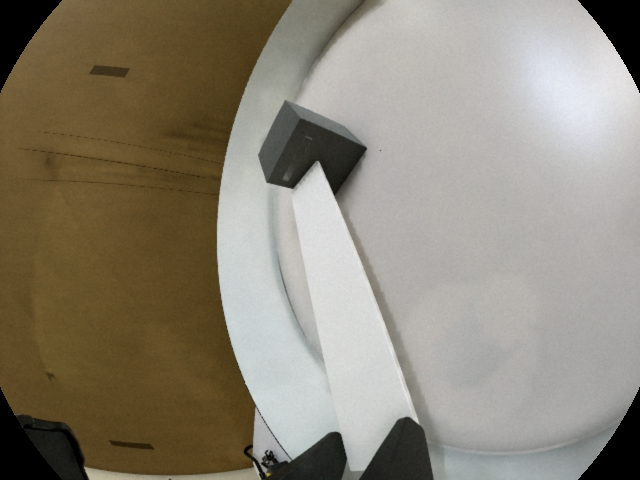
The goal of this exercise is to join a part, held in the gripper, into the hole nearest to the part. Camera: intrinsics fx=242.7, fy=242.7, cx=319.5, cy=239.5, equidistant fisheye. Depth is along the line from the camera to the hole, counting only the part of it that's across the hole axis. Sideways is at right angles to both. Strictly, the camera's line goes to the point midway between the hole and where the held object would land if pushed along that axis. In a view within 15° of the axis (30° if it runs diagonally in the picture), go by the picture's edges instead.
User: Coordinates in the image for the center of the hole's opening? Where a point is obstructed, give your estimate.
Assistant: [296, 159]
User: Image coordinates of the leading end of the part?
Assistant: [304, 177]
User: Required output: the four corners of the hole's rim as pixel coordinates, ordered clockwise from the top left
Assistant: [305, 137], [311, 139], [288, 180], [282, 178]
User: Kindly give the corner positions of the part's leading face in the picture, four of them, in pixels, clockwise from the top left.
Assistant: [316, 160], [319, 162], [293, 192], [290, 191]
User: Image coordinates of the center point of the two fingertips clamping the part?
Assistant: [370, 433]
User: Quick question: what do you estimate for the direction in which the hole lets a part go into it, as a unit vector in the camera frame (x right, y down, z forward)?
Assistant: [-0.34, -0.73, 0.59]
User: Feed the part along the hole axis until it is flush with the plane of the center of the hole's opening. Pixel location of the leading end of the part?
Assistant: [304, 176]
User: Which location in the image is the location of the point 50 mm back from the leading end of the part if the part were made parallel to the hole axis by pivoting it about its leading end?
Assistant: [324, 214]
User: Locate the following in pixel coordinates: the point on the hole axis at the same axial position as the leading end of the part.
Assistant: [296, 160]
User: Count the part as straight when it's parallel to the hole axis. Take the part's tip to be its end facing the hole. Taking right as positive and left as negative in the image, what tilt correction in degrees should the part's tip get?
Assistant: -6°
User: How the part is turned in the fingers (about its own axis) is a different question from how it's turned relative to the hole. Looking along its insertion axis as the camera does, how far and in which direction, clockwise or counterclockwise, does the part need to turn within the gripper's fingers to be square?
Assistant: It needs to turn 8° counterclockwise in the fingers.
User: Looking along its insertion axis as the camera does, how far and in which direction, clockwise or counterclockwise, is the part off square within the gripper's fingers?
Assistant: It's 8° clockwise off square in the fingers.
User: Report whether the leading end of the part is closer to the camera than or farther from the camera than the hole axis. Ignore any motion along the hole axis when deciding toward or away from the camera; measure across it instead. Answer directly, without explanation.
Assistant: Farther
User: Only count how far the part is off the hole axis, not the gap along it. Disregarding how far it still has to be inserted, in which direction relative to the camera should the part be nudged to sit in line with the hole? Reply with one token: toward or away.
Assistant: toward
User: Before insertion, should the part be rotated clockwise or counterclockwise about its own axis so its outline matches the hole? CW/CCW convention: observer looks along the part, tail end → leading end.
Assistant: Counterclockwise
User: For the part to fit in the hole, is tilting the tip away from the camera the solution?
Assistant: No
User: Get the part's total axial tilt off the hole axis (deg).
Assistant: 11 deg
